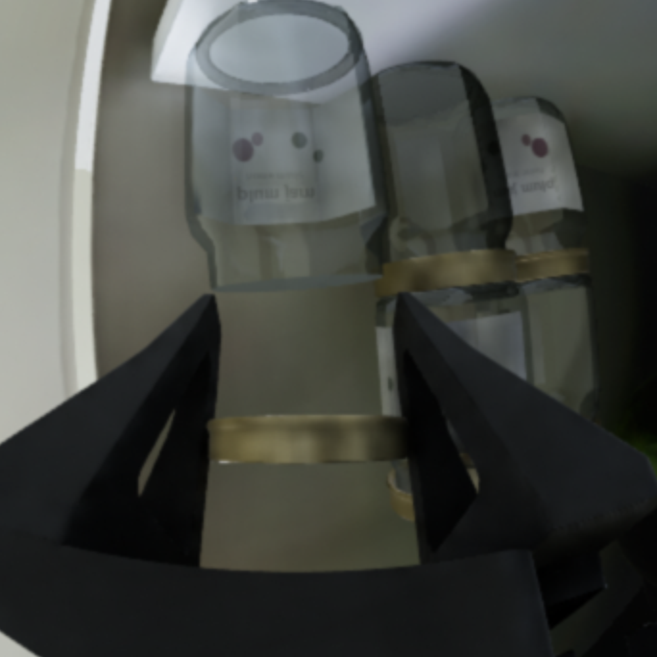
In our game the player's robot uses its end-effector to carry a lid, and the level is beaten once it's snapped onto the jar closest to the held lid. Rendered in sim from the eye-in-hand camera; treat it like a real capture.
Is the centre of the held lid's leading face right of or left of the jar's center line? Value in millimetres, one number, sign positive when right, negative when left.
0
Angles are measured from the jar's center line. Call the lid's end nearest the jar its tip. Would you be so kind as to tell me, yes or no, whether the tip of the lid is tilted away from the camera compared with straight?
Yes
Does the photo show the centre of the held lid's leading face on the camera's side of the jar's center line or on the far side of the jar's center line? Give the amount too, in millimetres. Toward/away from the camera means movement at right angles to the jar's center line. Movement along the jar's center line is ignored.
Hard to tell from this view: somewhere between 14 mm to the camera's side and 14 mm to the far side. I'd look again from closer, or from another side.
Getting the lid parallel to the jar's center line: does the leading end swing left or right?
Left
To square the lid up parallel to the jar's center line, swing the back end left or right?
Right
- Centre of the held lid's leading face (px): [307, 424]
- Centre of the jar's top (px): [297, 285]
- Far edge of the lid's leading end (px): [306, 431]
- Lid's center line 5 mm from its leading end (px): [308, 445]
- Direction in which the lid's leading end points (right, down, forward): [-0.01, -0.88, 0.48]
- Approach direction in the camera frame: [-0.08, -0.98, 0.18]
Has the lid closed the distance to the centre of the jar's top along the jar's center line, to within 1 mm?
No
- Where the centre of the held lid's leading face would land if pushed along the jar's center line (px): [296, 285]
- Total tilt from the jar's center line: 19 degrees
